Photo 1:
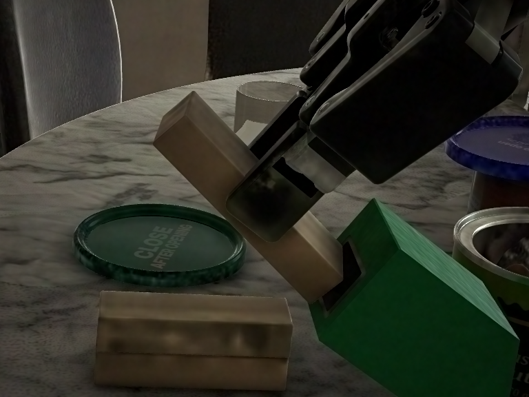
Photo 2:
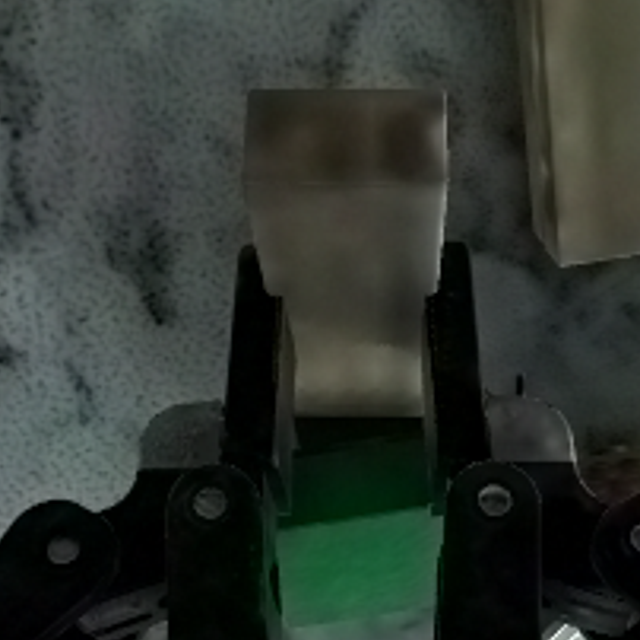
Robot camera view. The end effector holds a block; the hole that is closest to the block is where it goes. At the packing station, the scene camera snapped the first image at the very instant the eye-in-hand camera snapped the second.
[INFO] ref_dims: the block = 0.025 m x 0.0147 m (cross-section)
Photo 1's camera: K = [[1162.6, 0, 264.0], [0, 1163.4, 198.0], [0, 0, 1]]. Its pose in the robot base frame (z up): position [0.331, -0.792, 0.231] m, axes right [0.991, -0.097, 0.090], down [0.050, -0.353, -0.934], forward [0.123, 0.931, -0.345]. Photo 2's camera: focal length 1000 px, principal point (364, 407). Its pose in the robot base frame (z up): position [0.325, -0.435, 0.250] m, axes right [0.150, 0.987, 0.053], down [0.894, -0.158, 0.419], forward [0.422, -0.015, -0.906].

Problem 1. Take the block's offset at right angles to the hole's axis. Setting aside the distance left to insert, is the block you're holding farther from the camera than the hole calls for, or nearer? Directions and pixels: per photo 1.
Farther
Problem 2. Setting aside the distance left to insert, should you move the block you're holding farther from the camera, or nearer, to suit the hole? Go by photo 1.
Nearer
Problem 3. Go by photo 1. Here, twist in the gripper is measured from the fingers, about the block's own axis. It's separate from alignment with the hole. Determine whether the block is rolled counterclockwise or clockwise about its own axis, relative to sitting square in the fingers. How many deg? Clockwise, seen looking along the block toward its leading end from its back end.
clockwise, 1 deg
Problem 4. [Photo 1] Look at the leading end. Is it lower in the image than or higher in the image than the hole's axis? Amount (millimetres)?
lower, 2 mm
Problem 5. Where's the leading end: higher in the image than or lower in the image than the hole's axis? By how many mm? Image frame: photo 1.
lower, 2 mm
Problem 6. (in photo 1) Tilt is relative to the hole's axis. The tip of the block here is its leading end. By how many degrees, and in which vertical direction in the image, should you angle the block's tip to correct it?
9° up
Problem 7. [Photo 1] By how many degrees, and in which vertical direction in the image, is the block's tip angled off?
9° down
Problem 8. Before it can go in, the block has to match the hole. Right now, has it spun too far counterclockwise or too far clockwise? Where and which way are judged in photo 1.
clockwise
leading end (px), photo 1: (327, 275)
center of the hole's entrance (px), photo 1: (337, 275)
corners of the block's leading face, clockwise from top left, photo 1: (311, 270), (343, 246), (344, 280), (310, 306)
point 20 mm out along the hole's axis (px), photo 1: (292, 241)
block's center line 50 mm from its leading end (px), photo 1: (227, 171)
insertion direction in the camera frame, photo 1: [0.77, 0.57, 0.30]
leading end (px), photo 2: (360, 382)
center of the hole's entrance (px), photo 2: (351, 401)
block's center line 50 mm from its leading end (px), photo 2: (351, 244)
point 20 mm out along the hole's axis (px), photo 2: (339, 343)
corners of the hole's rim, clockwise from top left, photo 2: (276, 374), (415, 352), (429, 428), (284, 451)
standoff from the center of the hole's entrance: 2 mm
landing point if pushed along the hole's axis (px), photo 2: (361, 387)
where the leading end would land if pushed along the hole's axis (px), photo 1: (331, 278)
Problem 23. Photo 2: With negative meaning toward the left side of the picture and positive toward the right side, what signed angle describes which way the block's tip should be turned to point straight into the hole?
+3°
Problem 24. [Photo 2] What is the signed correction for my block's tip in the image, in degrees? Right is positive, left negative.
3°
